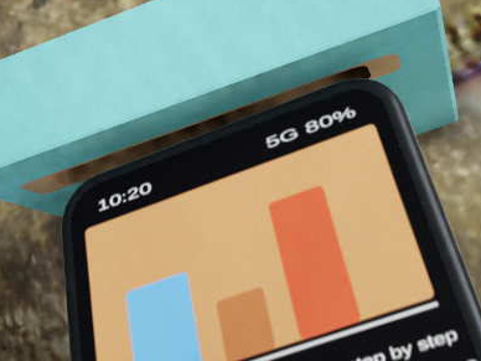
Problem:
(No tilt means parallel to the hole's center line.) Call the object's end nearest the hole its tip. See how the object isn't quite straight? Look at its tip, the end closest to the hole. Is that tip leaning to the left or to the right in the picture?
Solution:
Right
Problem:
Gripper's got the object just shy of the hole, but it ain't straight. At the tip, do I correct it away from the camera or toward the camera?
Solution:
Toward
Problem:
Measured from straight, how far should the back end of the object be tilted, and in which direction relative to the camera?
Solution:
11°, away from the camera
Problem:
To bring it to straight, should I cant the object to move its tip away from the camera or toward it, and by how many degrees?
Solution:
Tip toward the camera, 11°
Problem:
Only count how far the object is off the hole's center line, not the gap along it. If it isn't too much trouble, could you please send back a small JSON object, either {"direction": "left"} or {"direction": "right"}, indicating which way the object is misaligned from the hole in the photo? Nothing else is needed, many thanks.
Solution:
{"direction": "right"}
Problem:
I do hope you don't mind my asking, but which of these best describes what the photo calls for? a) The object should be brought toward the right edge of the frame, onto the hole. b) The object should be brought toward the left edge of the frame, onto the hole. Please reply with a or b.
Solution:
b
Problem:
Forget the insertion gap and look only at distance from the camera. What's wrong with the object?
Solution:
Too close to the camera.
